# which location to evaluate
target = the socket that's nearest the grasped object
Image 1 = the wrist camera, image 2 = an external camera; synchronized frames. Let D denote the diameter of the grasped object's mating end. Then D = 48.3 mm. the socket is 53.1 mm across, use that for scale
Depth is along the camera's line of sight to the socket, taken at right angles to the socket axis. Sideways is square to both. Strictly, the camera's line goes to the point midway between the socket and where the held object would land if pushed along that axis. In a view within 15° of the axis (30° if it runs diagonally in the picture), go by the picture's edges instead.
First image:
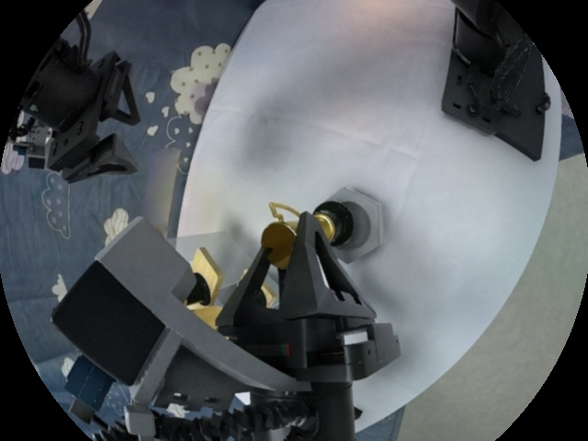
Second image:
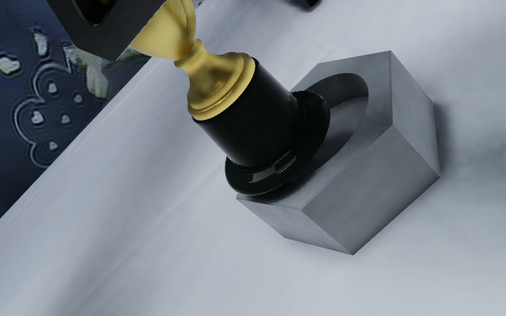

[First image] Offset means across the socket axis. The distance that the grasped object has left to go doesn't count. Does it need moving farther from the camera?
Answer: No.
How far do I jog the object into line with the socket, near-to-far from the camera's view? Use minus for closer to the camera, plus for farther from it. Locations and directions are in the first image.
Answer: -12.3 mm
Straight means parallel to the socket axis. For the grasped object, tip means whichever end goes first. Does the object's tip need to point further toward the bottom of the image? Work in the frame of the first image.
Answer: Yes
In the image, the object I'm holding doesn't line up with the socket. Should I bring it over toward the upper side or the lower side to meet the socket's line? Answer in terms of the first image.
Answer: lower
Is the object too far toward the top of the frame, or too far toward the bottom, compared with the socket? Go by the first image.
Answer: Too far toward the top
